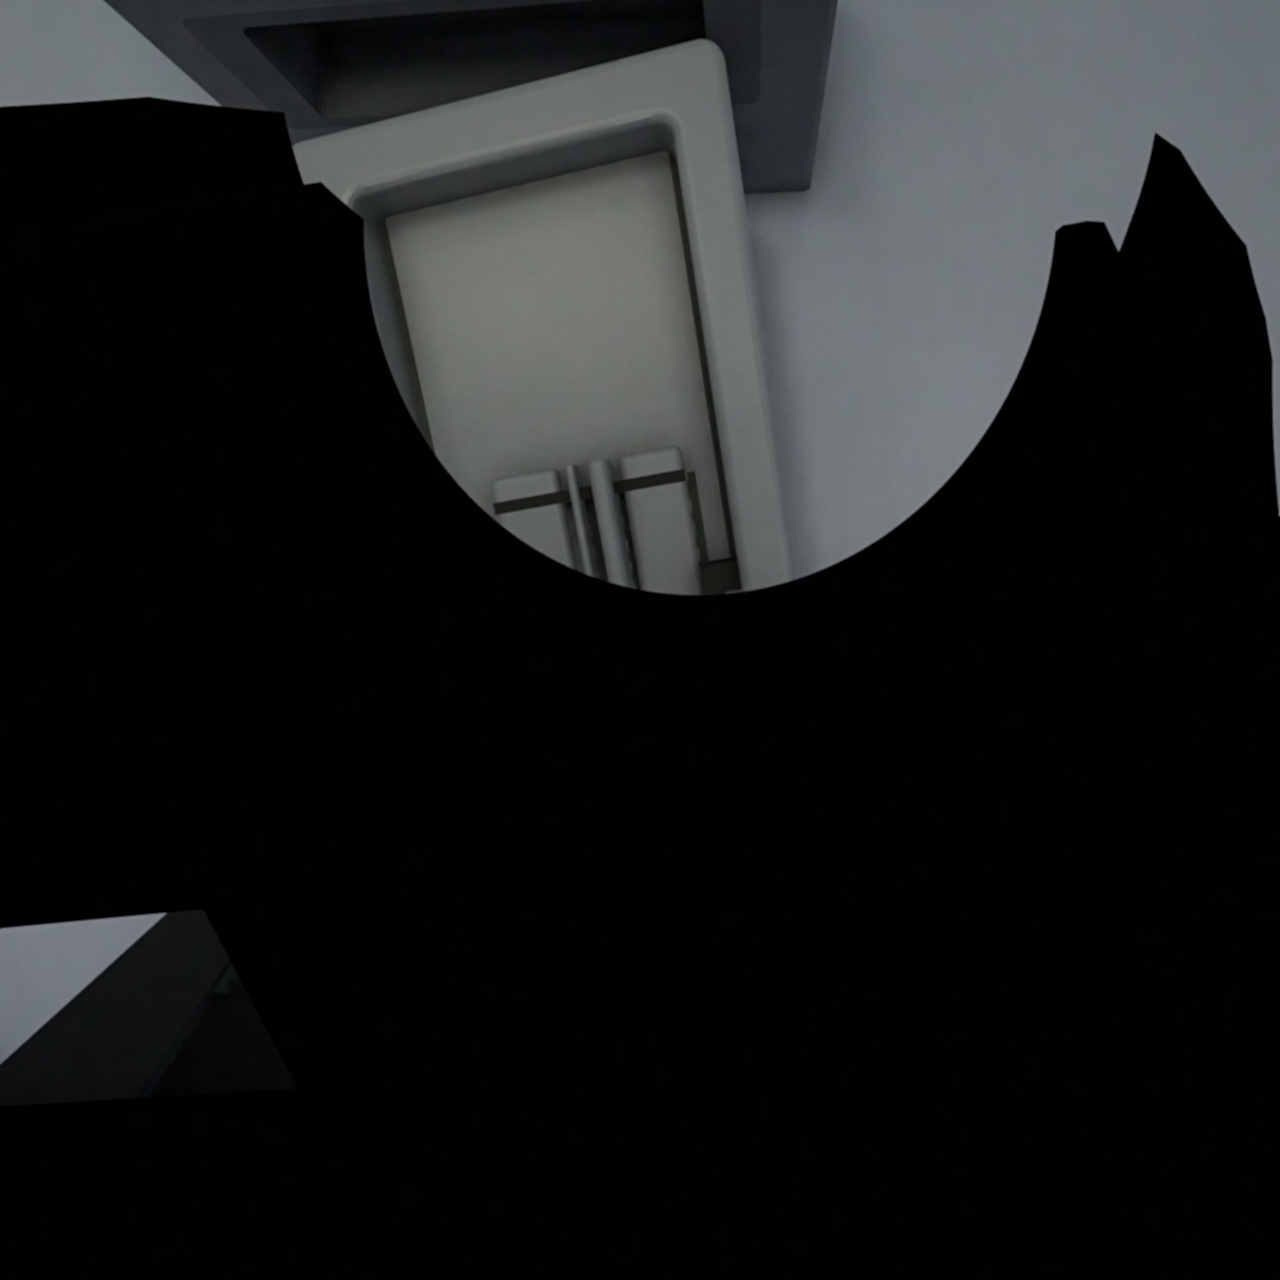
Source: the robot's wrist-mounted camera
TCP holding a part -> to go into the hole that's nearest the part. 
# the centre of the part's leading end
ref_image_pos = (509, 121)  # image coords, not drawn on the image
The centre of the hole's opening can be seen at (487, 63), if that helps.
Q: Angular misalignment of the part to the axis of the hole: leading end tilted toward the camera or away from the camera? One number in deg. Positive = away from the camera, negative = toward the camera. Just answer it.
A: -3

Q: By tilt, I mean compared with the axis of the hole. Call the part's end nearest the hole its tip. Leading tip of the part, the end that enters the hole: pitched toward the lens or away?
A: Toward the lens

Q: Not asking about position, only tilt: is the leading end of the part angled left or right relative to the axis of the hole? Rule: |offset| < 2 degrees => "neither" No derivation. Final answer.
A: left

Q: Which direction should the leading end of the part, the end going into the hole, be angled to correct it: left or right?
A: right

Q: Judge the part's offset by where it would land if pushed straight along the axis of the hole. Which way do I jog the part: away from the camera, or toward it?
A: away

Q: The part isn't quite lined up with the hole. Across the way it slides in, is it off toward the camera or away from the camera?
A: toward

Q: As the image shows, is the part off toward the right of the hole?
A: Yes

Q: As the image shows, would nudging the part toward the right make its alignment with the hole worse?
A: Yes

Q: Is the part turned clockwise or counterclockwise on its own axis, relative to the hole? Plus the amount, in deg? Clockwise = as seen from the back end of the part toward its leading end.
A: clockwise, 1 degree

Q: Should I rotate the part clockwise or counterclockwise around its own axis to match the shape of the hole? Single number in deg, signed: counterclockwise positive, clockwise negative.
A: 1

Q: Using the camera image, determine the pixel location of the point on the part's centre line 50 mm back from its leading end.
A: (577, 492)

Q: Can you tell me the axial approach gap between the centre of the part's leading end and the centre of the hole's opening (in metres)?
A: 0.009 m

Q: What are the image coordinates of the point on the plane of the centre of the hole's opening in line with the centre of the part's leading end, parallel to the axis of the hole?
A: (510, 53)

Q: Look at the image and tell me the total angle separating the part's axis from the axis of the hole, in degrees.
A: 13 degrees
